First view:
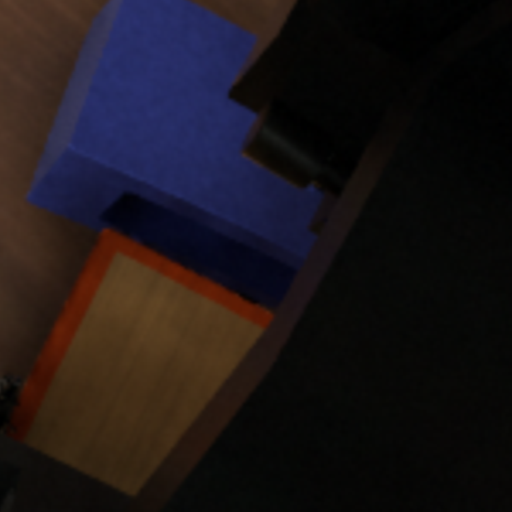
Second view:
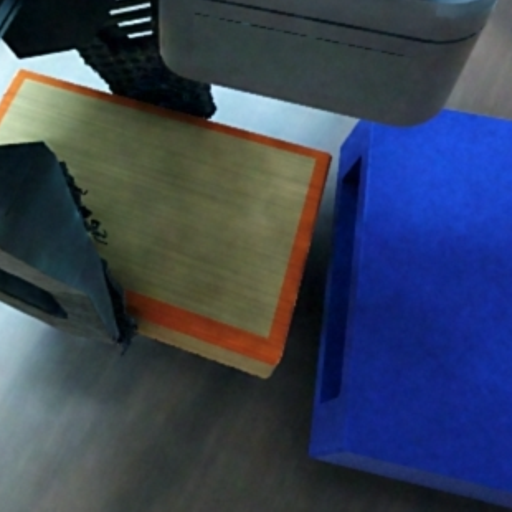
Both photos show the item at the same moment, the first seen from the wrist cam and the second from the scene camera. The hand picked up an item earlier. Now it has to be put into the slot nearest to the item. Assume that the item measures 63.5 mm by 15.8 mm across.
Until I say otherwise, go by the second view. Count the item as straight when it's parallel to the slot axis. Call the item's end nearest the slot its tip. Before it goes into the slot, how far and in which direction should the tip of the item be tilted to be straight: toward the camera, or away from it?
7° away from the camera

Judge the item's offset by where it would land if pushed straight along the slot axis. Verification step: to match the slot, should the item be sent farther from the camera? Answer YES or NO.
YES

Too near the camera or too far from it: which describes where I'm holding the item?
Too near the camera.

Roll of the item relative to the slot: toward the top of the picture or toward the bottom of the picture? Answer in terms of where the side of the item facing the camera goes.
up

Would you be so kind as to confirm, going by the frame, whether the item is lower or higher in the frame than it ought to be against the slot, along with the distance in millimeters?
Higher, 1.7 mm
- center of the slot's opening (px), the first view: (251, 268)
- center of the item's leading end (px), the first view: (240, 309)
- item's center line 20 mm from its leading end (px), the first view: (200, 397)
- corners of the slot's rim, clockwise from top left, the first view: (96, 218), (127, 190), (396, 320), (349, 333)
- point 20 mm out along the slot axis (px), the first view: (228, 356)
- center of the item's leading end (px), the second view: (302, 261)
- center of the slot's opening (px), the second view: (341, 276)
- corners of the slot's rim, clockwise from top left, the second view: (362, 153), (340, 396), (319, 404), (342, 178)
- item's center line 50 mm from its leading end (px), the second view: (122, 204)
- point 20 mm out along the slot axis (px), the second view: (264, 259)
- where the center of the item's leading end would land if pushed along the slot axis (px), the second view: (344, 270)
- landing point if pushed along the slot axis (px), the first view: (251, 263)
